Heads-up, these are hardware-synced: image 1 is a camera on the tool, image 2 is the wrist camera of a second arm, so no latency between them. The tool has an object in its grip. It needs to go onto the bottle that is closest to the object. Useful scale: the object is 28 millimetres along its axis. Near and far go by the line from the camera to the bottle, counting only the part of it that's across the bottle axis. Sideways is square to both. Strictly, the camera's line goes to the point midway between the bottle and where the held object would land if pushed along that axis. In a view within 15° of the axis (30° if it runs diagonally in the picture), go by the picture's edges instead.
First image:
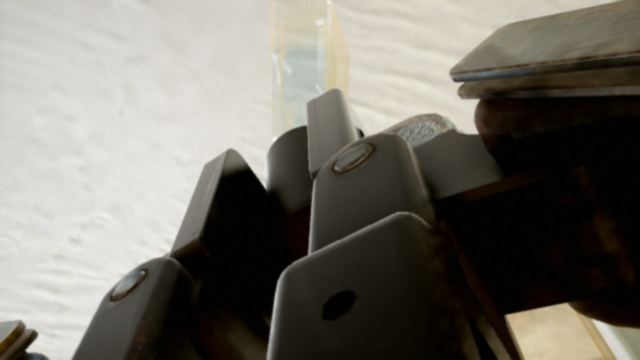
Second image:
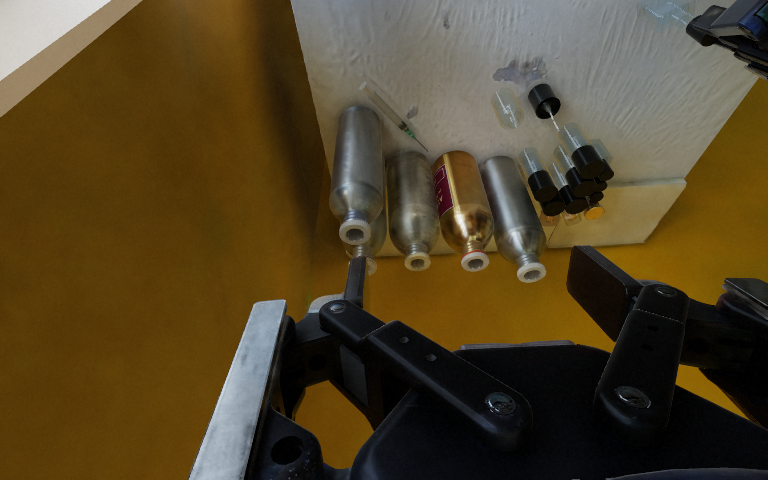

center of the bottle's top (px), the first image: (313, 135)
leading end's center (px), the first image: (310, 165)
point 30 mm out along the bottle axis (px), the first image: (324, 206)
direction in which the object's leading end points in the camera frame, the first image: [-0.11, -0.53, 0.84]
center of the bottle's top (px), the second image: (682, 21)
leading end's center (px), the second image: (696, 25)
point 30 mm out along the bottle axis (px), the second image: (698, 32)
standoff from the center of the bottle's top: 19.5 mm
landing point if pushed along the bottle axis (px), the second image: (686, 18)
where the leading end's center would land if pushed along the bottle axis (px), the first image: (305, 124)
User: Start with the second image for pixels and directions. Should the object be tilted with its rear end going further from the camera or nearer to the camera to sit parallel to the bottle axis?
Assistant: nearer
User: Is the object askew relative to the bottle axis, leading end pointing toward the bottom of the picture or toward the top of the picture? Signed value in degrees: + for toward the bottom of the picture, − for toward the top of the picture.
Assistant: -1.2
